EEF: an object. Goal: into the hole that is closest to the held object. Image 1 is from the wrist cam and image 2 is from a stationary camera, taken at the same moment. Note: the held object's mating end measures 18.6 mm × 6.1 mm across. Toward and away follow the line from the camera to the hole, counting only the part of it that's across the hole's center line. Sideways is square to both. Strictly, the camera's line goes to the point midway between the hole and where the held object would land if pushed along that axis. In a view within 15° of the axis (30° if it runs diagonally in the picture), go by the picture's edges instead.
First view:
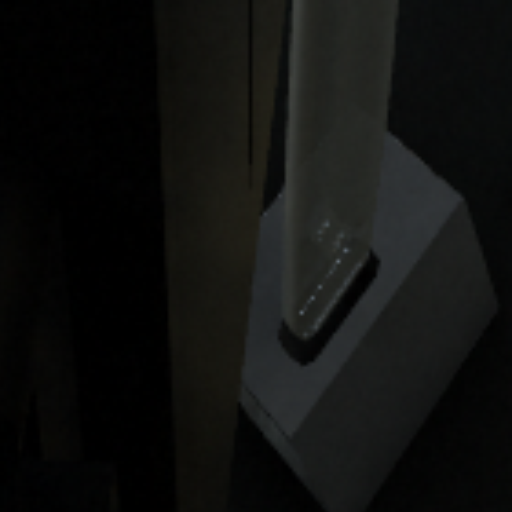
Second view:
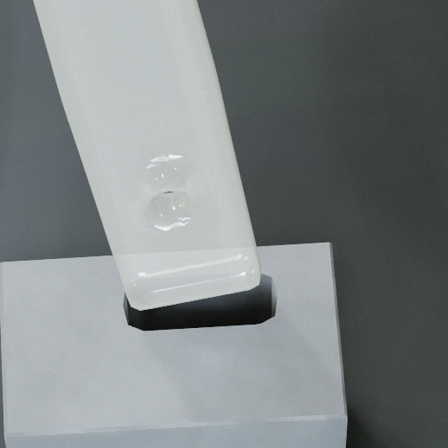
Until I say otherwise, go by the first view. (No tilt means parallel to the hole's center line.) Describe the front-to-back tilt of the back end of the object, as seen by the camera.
Leaning toward the camera

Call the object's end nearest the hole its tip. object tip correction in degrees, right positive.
12

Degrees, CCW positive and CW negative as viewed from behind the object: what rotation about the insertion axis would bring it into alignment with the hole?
-4°
